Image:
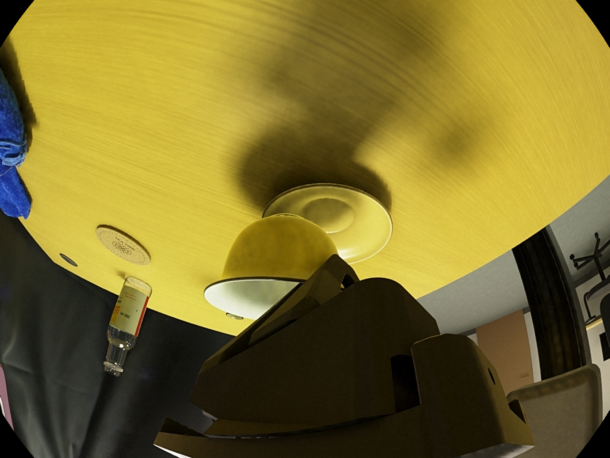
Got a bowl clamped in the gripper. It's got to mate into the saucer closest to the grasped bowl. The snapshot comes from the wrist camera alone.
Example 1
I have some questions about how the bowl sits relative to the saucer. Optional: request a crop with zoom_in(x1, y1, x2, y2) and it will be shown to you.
zoom_in(110, 50, 450, 390)
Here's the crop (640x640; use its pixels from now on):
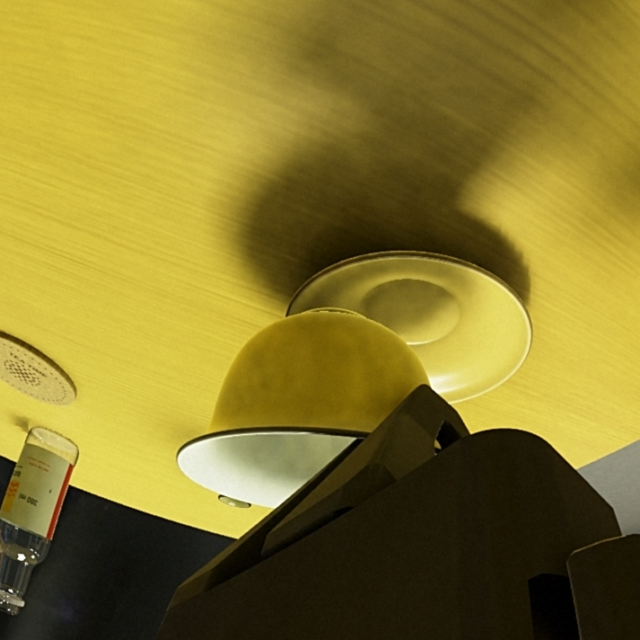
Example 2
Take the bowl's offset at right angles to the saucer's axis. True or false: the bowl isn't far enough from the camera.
True
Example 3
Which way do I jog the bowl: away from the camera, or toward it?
away
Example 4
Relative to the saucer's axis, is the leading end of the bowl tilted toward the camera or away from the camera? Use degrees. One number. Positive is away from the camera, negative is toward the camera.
-3
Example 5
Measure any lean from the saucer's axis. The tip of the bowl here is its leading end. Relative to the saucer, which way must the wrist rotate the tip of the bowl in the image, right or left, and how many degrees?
Right, 5 degrees
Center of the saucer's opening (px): (407, 347)
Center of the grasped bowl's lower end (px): (332, 334)
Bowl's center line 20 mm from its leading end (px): (329, 383)
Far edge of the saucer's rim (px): (394, 404)
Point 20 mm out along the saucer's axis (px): (405, 392)
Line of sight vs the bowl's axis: 56 degrees
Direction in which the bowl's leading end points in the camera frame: [0.01, -0.83, 0.55]
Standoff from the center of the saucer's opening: 4 mm
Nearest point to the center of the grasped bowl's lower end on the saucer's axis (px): (407, 355)
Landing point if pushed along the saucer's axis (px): (333, 325)
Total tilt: 6 degrees
